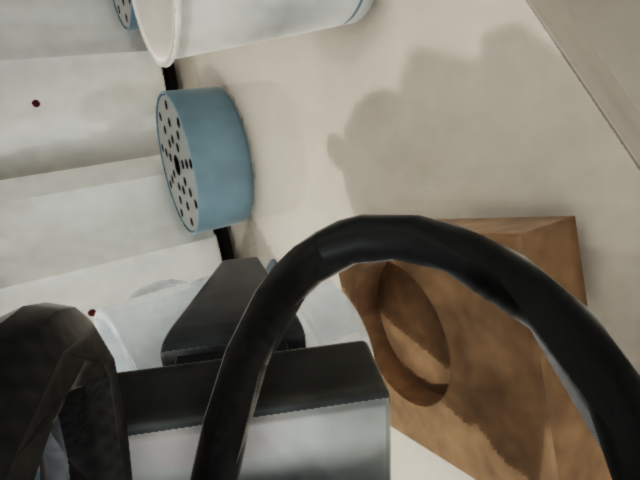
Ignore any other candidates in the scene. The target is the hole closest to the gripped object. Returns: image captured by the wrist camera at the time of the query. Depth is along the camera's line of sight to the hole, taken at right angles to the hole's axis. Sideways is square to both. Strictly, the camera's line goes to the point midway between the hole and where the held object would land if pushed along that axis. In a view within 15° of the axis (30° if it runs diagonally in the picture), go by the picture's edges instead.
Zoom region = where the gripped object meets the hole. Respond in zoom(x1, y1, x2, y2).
zoom(250, 140, 580, 470)
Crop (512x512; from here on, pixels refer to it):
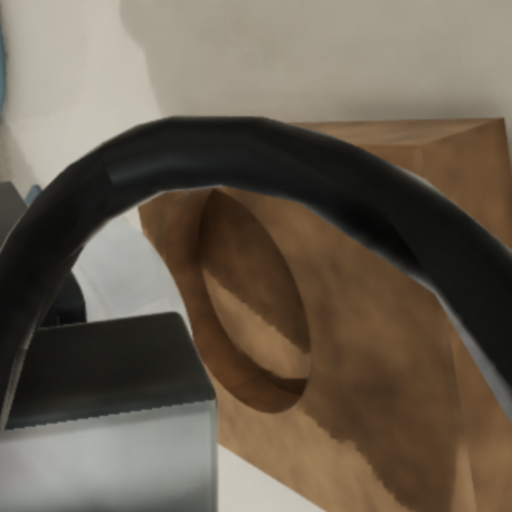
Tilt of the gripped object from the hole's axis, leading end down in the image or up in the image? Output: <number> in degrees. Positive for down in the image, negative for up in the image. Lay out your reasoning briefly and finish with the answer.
Leading end at (124, 307)
10 mm back along its center line: (90, 323)
If it were straight, that would be at (87, 321)
The difference has a component of 2.9 px down in the image
At about 4.33 px/mm, that's 2.9 / 4.33 = 0.7 mm
Its back end leans asin(0.7 / 10) = 4° that way, so its leading end points up in the image
Answer: -4
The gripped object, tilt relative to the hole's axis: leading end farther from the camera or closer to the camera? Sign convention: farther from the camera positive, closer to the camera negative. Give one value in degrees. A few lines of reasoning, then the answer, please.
If it were straight, the gripped object would be seen about 67° from end-on
It's seen about 61° from end-on
Its back end leans 67 - 61 = 6° closer to the camera, so its leading end points farther from the camera
Answer: 6
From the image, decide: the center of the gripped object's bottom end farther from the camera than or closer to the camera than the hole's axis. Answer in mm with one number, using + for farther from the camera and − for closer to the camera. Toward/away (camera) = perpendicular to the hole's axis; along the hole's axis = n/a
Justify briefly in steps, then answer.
Leading end at (124, 307), hole at (229, 299)
Gap along the axis ≈ 32.8 mm
Pushed straight in, it lands at (232, 267)
Its miss has a component of 15.7 px closer to the camera
Scale that way ≈ 1.97 px/mm
Offset = 15.7 / 1.97 = 8.0 mm
Answer: -8.0
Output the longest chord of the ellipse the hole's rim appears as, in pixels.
240
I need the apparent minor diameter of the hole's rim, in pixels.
120
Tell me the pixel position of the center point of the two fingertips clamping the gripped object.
(3, 346)
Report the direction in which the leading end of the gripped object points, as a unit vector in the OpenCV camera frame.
[0.80, -0.26, 0.53]
